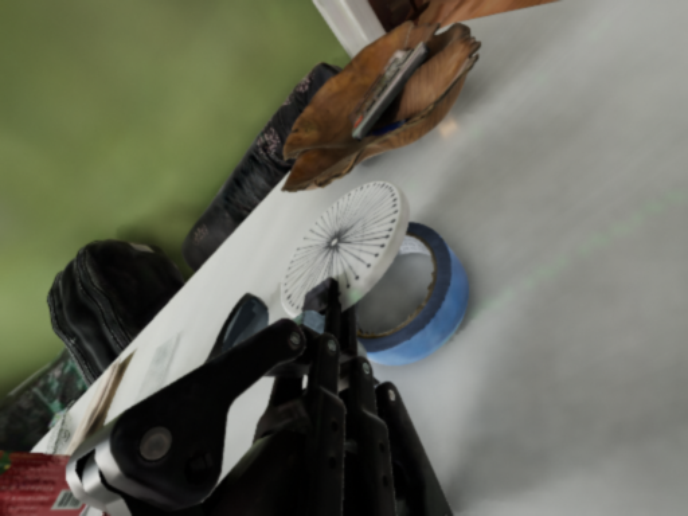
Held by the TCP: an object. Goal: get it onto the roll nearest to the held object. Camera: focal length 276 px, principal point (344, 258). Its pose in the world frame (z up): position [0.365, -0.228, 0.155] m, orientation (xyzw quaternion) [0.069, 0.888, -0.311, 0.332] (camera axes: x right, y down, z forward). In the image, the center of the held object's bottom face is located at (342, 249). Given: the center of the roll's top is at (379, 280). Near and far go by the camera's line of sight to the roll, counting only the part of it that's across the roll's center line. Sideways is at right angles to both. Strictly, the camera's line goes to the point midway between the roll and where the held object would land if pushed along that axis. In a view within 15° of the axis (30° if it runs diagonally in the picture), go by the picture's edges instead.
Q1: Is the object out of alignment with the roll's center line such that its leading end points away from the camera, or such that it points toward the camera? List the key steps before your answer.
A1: Leading end at (342, 249)
10 mm back along its center line: (331, 240)
If it were straight, that would be at (332, 241)
The difference has a component of 1.0 px away from the camera
At about 0.83 px/mm, that's 1.0 / 0.83 = 1.2 mm
Its back end leans asin(1.2 / 10) = 7° that way, so its leading end points toward the camera
So: toward

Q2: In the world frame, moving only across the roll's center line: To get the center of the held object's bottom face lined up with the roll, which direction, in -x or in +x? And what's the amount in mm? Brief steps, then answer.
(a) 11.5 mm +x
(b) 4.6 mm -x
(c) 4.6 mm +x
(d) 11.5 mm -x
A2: Move down in the image ≈ -0.2 mm, along [0.75, 0.66, 0.00]
Move away from the camera ≈ -17.2 mm, along [0.66, -0.75, 0.00]
x: -0.2 × 0.75 + -17.2 × 0.66 = -11.5 mm
So: d

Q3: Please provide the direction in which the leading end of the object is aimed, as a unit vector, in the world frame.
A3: [-0.07, 0.10, -0.99]

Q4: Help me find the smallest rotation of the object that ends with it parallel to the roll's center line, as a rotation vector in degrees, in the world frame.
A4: [-5, -4, 0]

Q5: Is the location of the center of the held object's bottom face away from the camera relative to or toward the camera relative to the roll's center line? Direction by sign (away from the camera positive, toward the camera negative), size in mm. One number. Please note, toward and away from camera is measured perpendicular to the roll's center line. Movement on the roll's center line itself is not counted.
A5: 17.2

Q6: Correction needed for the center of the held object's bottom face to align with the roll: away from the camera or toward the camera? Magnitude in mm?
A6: 17.2 mm toward

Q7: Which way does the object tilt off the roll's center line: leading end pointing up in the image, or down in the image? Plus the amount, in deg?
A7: 1° down

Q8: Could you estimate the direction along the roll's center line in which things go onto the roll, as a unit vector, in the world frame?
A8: [0.00, 0.00, -1.00]

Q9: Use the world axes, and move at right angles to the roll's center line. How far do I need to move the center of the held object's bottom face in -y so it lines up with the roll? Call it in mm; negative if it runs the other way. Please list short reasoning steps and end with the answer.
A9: Move down in the image ≈ -0.2 mm, along [0.75, 0.66, 0.00]
Move away from the camera ≈ -17.2 mm, along [0.66, -0.75, 0.00]
y: -0.2 × 0.66 + -17.2 × -0.75 = 12.8 mm
So: -12.8
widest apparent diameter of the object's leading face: 165 px
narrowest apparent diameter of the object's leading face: 79 px
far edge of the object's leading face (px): (319, 230)
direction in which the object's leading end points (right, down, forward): [0.67, 0.56, 0.49]
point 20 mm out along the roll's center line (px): (361, 265)
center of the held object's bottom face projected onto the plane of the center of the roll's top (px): (366, 269)
